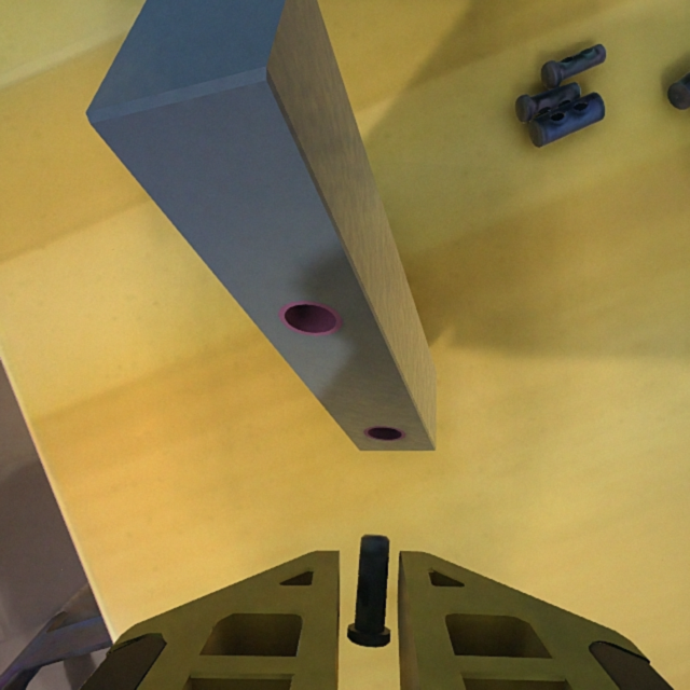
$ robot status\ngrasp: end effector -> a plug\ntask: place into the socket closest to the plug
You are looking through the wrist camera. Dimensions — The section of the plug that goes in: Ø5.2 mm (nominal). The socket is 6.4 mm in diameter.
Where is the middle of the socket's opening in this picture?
[384, 433]
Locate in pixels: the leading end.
[375, 535]
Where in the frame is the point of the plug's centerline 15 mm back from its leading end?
[369, 629]
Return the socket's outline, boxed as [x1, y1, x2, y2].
[367, 427, 402, 439]
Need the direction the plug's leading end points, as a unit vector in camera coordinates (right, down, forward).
[0.09, -0.96, 0.26]
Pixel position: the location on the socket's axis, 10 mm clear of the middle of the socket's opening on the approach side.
[381, 487]
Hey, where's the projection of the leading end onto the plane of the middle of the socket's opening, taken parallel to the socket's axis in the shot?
[381, 441]
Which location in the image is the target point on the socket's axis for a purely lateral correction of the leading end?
[378, 531]
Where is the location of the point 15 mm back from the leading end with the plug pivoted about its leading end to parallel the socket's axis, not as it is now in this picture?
[369, 632]
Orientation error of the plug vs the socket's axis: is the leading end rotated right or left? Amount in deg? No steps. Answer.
0 deg
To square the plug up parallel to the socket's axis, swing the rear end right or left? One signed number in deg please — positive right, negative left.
0
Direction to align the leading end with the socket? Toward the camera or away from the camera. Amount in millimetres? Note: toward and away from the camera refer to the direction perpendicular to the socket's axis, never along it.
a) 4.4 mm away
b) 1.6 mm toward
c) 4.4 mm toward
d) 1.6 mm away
c
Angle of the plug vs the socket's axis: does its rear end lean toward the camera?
no
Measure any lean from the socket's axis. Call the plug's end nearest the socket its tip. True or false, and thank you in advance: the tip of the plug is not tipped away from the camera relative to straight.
True
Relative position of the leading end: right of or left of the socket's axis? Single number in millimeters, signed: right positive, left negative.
-0.5
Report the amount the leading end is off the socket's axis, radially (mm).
4.4 mm
